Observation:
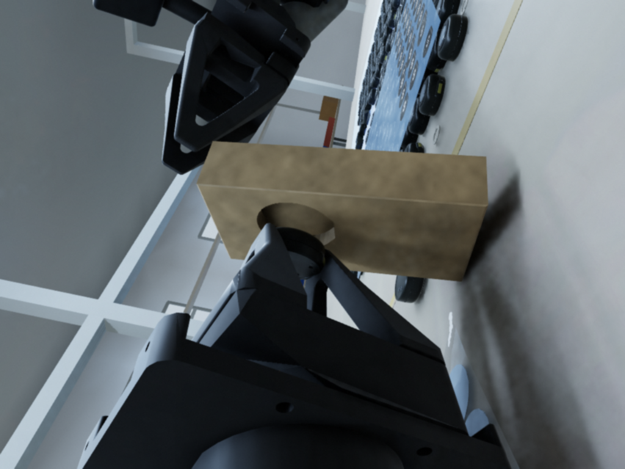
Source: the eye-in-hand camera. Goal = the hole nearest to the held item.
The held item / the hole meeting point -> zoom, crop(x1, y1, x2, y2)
crop(230, 180, 370, 320)
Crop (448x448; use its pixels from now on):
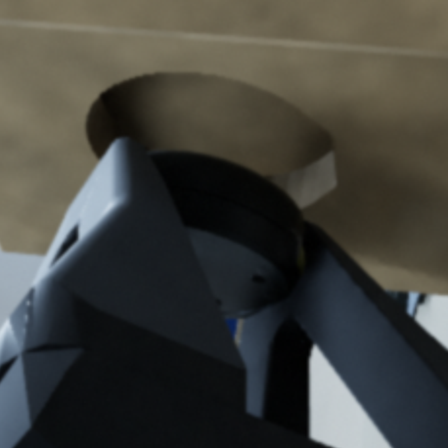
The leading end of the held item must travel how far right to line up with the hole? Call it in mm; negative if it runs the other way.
-0.4
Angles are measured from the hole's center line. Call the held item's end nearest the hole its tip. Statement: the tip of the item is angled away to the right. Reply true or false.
true
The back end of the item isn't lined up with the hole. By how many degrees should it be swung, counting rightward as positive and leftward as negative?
+2°
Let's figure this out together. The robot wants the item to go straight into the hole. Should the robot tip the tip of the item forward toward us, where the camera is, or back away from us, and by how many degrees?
Back away from us, 6 degrees.
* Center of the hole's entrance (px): (212, 150)
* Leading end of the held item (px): (206, 188)
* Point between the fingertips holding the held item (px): (197, 214)
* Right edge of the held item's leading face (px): (299, 212)
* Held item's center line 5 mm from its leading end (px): (198, 221)
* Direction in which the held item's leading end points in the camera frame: [0.21, -0.87, 0.45]
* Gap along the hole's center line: 6.3 mm
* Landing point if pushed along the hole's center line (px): (215, 150)
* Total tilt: 6 degrees
